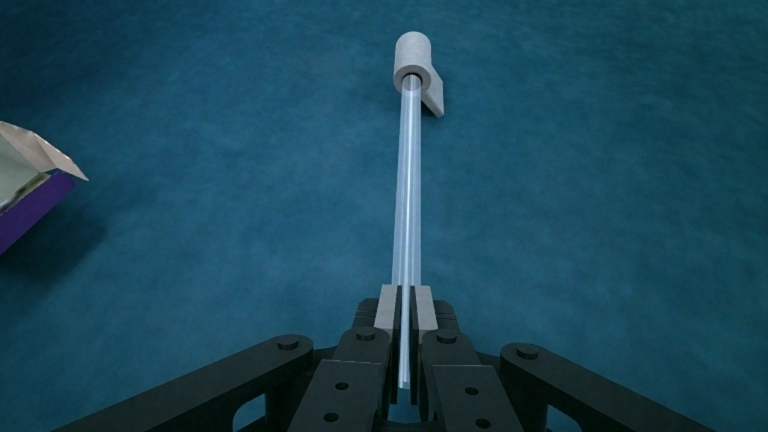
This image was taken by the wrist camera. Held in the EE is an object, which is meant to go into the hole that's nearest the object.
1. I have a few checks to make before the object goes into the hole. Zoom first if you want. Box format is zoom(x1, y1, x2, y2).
zoom(370, 50, 470, 150)
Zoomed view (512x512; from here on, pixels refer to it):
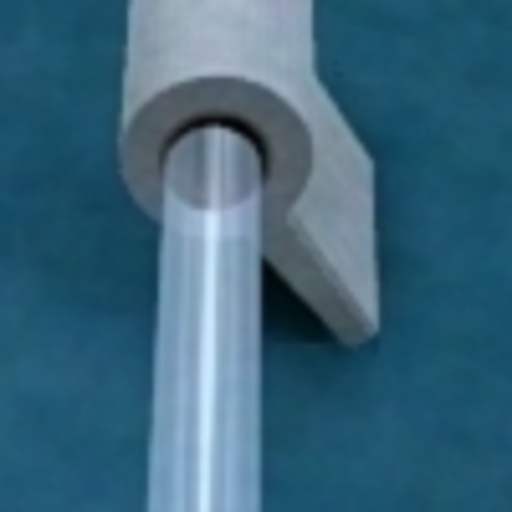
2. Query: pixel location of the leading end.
(212, 170)
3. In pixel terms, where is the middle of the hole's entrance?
(216, 159)
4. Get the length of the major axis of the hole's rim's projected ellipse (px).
101 px
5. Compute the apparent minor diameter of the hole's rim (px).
85 px
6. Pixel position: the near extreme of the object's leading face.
(214, 126)
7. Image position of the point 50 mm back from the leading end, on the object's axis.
(205, 435)
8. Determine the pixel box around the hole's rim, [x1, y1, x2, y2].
[165, 116, 266, 202]
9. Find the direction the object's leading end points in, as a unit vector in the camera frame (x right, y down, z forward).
[0.06, -0.73, 0.68]
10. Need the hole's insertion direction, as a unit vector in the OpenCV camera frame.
[0.06, -0.78, 0.62]
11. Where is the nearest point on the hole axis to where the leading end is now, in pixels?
(216, 162)
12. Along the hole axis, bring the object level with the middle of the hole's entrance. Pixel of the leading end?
(212, 167)
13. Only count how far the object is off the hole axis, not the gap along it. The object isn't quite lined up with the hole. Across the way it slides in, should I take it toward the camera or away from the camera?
toward
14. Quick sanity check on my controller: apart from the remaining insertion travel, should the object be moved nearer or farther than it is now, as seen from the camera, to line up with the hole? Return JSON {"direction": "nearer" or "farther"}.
{"direction": "nearer"}
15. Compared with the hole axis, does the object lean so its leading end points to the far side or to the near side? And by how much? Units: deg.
far side, 5°
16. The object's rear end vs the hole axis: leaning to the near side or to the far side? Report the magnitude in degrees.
near side, 5°
